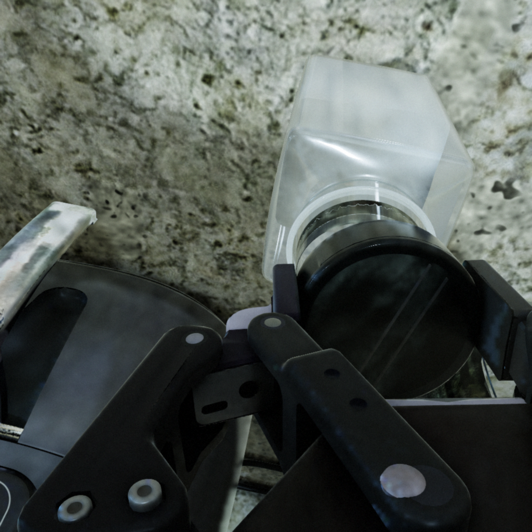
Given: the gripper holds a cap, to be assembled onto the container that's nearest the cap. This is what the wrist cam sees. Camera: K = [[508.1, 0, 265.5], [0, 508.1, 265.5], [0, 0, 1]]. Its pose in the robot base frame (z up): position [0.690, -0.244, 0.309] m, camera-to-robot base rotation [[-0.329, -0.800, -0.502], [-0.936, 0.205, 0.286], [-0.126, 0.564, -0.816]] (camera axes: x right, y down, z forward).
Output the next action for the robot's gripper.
Tilt the cap's tail end 8° left and 11° farther from the camera, pivoting on its leading end. Shift the cap 4 mm left and 1 mm farther from the camera. Then push it straight on.

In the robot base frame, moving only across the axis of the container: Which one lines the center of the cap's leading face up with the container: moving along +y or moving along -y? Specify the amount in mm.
5 mm +y

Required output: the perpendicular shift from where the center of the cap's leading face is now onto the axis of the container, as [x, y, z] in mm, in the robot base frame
[-0.3, 4.6, 0.0]

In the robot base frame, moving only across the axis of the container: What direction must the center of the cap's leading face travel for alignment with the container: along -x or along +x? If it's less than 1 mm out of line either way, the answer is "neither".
neither
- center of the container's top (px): [361, 279]
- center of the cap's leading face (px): [375, 299]
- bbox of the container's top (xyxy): [292, 219, 433, 332]
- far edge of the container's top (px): [364, 332]
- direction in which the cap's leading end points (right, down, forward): [0.02, -0.38, 0.92]
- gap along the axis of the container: 13 mm
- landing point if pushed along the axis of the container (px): [374, 276]
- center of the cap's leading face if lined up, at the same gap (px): [362, 302]
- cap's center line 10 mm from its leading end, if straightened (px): [377, 319]
